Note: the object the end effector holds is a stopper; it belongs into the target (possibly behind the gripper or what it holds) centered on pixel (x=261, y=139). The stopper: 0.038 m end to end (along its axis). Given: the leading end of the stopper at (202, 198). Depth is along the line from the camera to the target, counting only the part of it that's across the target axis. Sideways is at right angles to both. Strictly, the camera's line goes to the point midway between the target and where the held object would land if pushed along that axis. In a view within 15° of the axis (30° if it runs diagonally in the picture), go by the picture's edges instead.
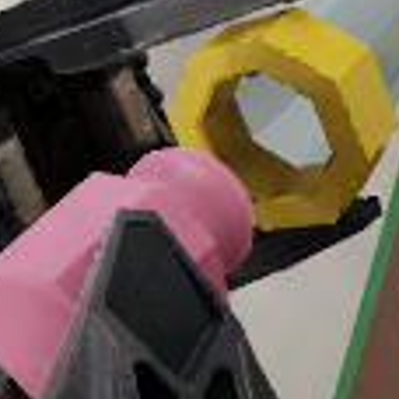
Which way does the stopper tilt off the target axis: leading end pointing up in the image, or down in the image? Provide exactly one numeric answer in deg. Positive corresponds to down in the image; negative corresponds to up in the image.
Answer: -1

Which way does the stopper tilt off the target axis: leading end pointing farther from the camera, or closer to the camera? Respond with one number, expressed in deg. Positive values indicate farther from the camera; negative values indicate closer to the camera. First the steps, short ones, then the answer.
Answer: Leading end at (202, 198)
30 mm back along its center line: (83, 317)
If it were straight, that would be at (90, 306)
The difference has a component of 14.6 px farther from the camera
At about 4.4 px/mm, that's 14.6 / 4.4 = 3.3 mm
Its tail end leans asin(3.3 / 30) = 6° that way, so its leading end points closer to the camera
Answer: -6

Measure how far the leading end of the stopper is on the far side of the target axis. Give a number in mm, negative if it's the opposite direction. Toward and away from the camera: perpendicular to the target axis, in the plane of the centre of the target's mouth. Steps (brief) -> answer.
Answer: Leading end at (202, 198), target at (261, 139)
Gap along the axis ≈ 22.0 mm
Pushed straight in, it lands at (267, 135)
Its miss has a component of 7.5 px closer to the camera
Scale that way ≈ 4.62 px/mm
Offset = 7.5 / 4.62 = 1.6 mm
Answer: -1.6

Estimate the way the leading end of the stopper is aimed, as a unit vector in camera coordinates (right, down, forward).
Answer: [0.60, -0.55, 0.58]

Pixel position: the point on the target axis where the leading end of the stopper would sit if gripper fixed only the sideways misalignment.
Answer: (196, 202)
